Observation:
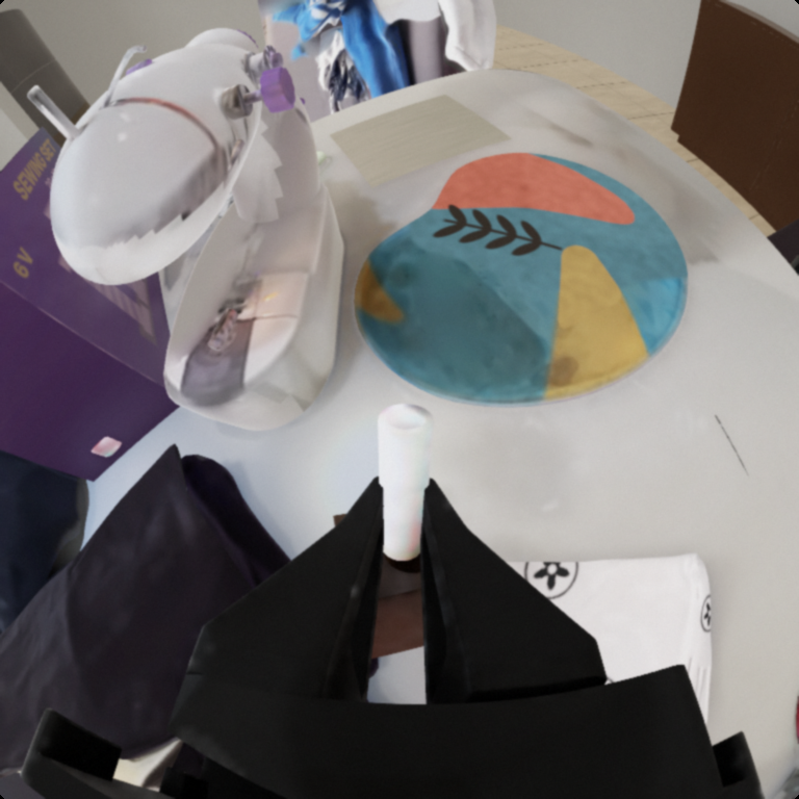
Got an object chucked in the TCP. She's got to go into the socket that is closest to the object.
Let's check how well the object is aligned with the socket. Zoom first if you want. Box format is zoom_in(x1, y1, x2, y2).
zoom_in(250, 370, 490, 610)
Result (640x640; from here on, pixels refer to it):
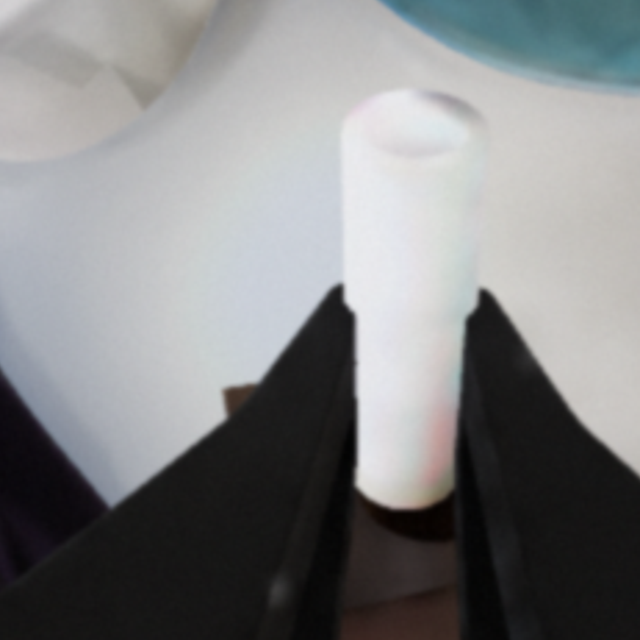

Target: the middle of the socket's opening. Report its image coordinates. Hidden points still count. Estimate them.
[435, 483]

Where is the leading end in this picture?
[405, 466]

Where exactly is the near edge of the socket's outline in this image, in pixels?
[435, 542]

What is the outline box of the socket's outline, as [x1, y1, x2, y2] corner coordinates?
[358, 431, 512, 541]

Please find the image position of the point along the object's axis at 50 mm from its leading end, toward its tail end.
[416, 126]

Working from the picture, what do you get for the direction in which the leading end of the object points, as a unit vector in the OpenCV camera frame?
[-0.02, 0.87, 0.50]

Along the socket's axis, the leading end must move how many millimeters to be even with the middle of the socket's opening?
2.8 mm

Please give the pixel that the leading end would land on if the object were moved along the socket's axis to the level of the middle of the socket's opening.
[406, 481]

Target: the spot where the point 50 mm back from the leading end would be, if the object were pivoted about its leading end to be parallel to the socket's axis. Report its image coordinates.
[402, 103]

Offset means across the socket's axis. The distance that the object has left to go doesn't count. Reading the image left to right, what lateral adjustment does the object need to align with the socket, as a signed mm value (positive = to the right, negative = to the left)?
+3.7 mm

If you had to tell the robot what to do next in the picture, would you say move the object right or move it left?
I'd say move it right.

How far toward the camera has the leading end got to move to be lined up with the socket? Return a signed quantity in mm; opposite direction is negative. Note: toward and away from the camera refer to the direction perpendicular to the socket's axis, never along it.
0.3

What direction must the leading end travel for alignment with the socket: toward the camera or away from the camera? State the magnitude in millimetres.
toward, 0.3 mm

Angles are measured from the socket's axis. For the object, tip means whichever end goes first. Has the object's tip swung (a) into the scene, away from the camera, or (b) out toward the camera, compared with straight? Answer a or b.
a
